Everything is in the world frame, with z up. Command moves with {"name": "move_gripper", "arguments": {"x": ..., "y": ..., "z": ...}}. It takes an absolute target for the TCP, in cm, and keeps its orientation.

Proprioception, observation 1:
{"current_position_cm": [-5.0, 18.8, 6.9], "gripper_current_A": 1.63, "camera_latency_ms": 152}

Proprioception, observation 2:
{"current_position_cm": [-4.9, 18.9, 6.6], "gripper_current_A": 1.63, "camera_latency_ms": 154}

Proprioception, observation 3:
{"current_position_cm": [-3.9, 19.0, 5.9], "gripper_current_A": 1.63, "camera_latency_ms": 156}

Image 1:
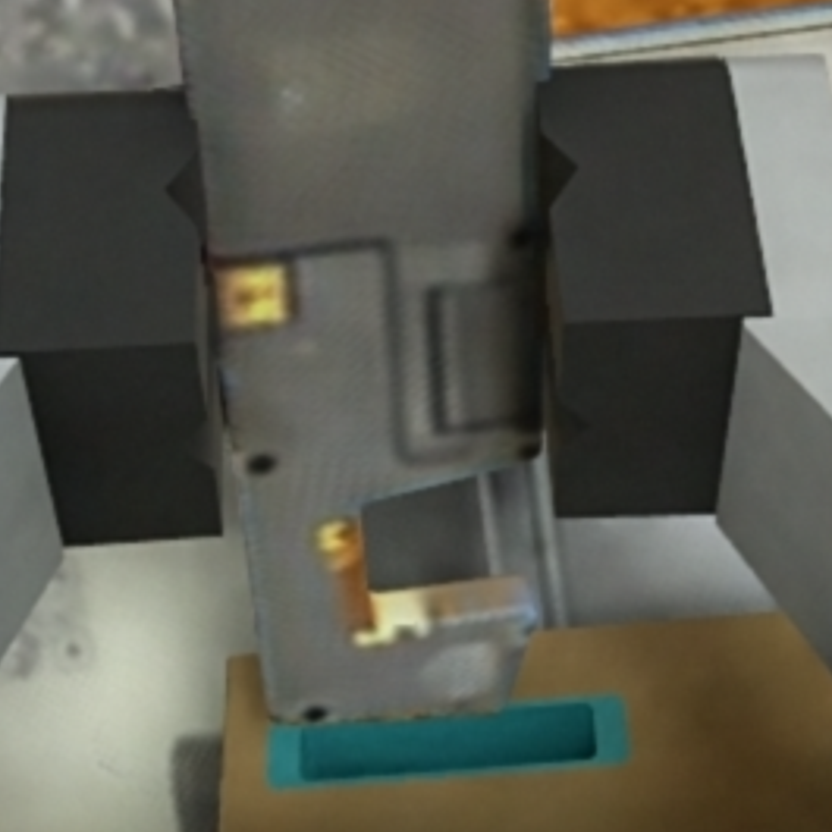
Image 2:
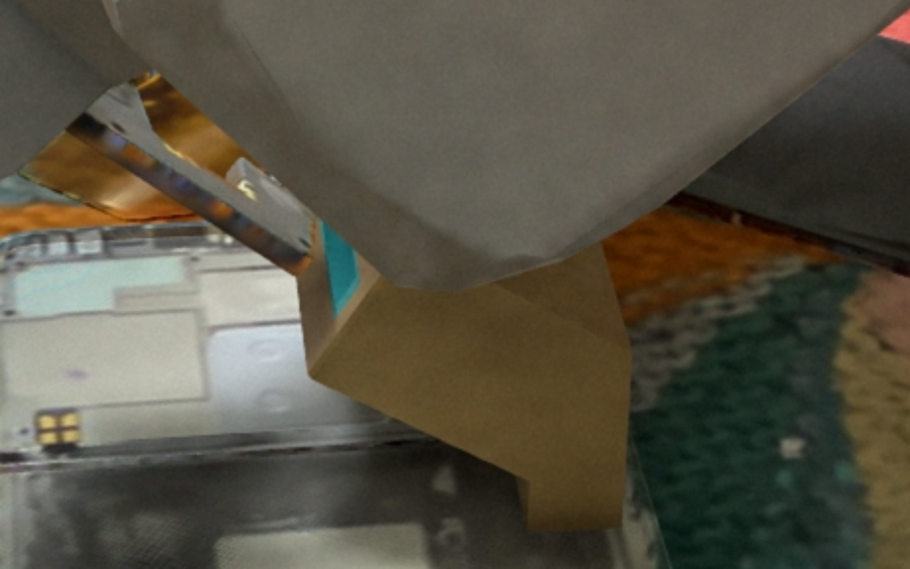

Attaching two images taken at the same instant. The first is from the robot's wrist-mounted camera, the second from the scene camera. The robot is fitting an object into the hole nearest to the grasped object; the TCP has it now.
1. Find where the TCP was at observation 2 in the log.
[-4.9, 18.9, 6.6]
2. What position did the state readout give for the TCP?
[-3.9, 19.0, 5.9]
